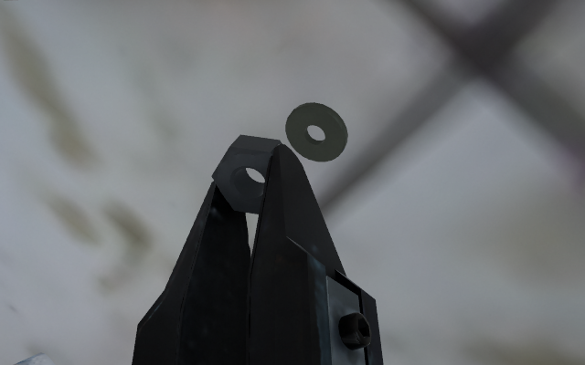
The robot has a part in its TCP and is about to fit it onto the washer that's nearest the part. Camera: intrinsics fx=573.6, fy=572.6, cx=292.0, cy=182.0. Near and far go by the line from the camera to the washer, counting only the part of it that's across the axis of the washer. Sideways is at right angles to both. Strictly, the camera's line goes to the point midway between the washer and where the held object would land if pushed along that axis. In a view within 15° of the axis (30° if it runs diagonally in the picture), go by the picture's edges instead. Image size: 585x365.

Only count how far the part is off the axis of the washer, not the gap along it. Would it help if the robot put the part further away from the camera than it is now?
Yes

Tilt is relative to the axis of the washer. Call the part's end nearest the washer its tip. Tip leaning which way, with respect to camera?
Away from the camera.

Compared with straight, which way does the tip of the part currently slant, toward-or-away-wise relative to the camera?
Away from the camera

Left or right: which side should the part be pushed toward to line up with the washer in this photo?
right

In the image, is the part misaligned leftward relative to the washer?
Yes

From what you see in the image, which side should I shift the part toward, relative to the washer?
The right
